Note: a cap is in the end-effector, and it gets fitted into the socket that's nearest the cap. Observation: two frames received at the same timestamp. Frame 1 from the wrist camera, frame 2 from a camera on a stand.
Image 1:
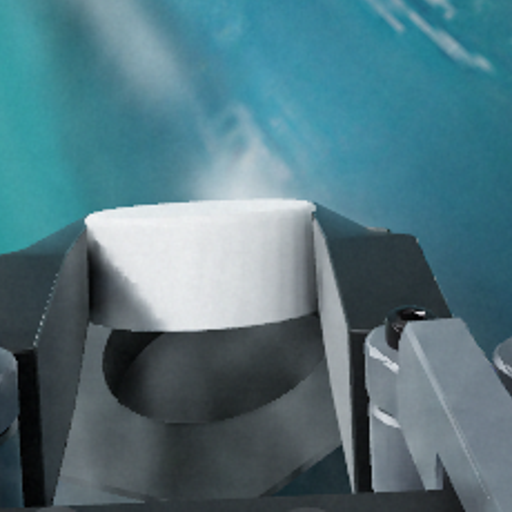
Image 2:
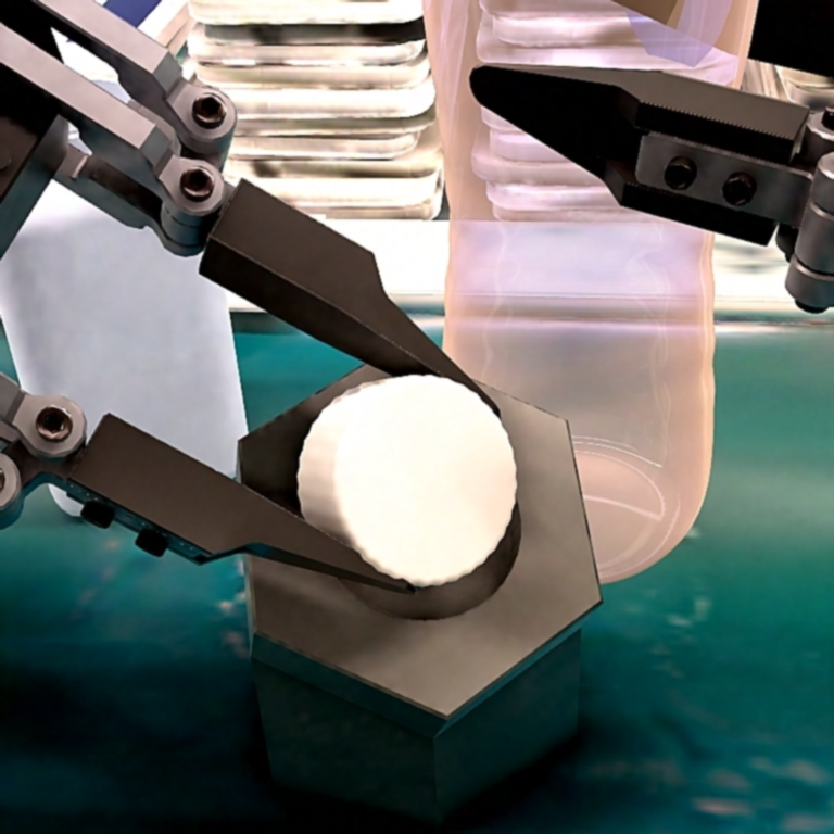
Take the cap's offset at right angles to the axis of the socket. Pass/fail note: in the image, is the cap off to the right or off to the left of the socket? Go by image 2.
Off to the left
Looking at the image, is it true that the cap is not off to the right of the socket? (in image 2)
Yes
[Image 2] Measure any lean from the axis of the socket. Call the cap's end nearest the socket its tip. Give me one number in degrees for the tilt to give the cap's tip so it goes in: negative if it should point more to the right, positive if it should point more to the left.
-27°
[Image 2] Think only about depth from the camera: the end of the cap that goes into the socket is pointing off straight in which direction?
Away from the camera
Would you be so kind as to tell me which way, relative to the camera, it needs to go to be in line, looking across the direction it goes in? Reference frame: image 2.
Toward the camera
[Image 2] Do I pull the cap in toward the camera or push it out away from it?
Pull it in toward the camera, 1 mm.
